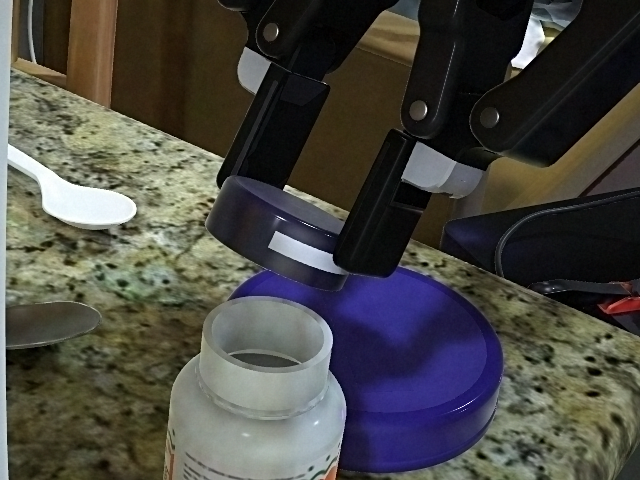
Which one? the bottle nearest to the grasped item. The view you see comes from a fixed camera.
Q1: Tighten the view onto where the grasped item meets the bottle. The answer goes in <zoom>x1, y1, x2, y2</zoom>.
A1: <zoom>80, 160, 390, 470</zoom>
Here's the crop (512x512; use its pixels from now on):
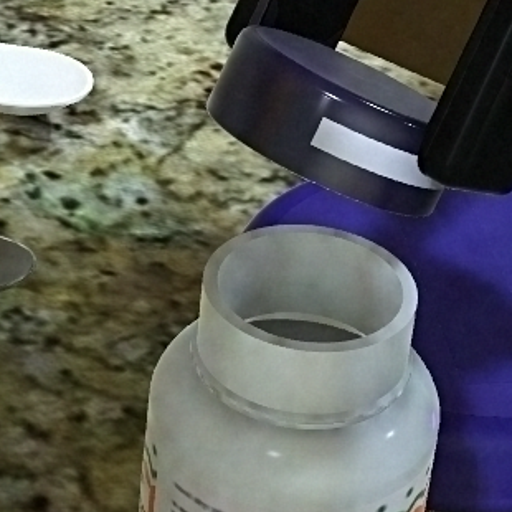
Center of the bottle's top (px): (310, 285)
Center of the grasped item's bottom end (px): (318, 159)
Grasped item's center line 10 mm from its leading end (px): (345, 103)
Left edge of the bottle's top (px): (202, 271)
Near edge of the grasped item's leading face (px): (329, 191)
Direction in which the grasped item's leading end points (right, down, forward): [-0.43, 0.89, 0.15]
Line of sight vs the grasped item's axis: 80 deg
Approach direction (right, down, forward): [-0.13, 0.85, 0.51]
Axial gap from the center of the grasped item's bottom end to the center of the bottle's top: 26 mm
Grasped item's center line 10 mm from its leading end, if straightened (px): (325, 106)
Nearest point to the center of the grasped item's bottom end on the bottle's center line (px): (327, 156)
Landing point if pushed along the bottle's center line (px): (302, 289)
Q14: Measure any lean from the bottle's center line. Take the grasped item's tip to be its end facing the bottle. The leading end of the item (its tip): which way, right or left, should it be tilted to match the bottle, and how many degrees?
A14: Right, 18°
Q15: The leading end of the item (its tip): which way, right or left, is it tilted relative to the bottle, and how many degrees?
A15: Left, 18°
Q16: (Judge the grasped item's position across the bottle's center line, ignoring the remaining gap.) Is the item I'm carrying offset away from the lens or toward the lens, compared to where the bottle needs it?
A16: It's offset toward the lens.
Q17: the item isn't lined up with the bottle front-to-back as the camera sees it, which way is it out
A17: forward, toward the camera
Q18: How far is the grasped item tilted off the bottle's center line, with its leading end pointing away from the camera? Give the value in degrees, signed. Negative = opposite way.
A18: -21
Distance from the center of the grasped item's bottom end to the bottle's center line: 2 mm
